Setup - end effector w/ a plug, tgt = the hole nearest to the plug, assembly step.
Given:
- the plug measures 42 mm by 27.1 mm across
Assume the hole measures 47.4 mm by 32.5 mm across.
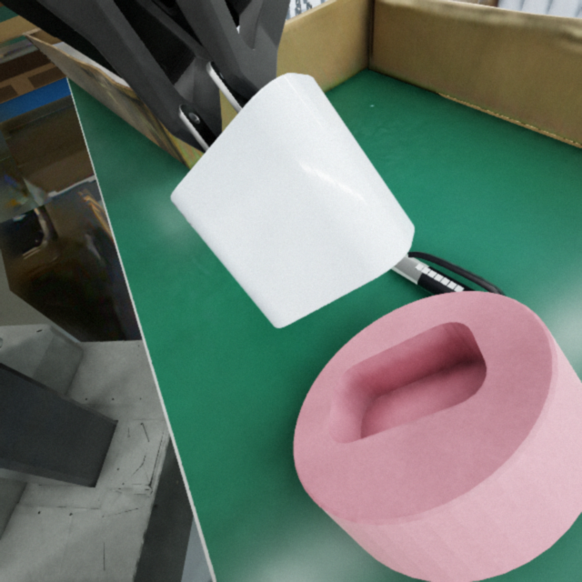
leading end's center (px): (342,280)
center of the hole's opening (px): (396,379)
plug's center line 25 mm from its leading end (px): (283,202)
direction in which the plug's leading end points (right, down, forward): [0.61, 0.77, 0.17]
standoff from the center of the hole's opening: 34.2 mm
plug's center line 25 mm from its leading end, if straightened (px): (281,203)
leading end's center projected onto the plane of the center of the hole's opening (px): (413,369)
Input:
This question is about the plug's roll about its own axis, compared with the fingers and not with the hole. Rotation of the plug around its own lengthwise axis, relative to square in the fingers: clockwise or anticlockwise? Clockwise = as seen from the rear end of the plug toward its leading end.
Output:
clockwise
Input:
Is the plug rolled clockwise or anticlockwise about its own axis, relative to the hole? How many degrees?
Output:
clockwise, 9°
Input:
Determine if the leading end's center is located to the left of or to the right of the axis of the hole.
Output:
right
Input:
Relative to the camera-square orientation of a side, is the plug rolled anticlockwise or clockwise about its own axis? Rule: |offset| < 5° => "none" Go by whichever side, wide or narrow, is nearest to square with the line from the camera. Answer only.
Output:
clockwise
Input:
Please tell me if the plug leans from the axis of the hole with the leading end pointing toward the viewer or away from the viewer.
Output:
toward
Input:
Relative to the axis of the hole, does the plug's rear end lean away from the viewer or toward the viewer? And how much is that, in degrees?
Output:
away, 4°
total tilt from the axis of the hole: 5°
